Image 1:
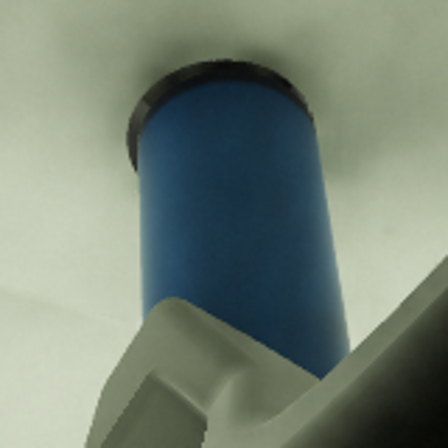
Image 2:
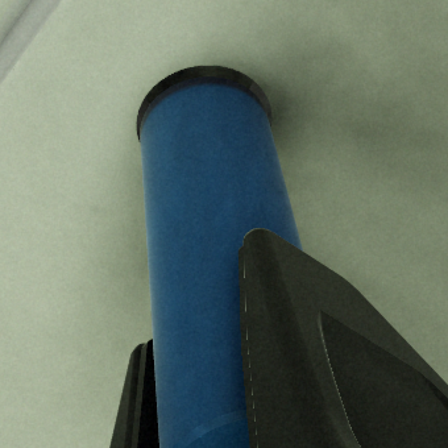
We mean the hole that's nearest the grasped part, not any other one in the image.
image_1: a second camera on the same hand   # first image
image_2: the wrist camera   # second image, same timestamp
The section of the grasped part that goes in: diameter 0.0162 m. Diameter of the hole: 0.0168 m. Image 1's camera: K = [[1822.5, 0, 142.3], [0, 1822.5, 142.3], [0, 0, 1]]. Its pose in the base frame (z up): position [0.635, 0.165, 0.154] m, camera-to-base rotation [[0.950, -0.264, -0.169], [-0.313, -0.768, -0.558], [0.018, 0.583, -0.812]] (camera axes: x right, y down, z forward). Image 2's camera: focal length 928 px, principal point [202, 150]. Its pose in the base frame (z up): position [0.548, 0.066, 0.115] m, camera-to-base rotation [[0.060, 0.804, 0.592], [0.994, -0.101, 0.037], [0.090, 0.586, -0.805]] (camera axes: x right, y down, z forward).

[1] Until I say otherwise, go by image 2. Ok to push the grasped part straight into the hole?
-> Yes. It's lined up and straight, so push it straight in.
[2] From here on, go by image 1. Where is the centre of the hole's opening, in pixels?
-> [220, 139]
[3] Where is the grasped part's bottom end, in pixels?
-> [226, 142]
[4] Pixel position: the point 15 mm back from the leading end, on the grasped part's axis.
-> [235, 246]
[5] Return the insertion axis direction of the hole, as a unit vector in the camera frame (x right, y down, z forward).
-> [-0.02, -0.58, 0.81]
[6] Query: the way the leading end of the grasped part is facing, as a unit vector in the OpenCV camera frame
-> [-0.01, -0.58, 0.81]
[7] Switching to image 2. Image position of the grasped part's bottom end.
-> [204, 129]
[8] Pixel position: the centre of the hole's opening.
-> [204, 124]
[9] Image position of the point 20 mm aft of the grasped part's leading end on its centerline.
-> [222, 234]
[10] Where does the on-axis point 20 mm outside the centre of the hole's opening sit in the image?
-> [221, 229]
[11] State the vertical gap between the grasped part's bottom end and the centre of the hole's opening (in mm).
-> 0.5
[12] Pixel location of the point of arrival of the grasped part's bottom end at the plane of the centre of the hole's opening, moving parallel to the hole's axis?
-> [203, 127]
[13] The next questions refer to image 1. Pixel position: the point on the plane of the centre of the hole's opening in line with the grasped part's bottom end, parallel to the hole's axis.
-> [226, 139]
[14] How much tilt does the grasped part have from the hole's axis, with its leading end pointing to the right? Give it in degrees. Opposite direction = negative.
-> 0
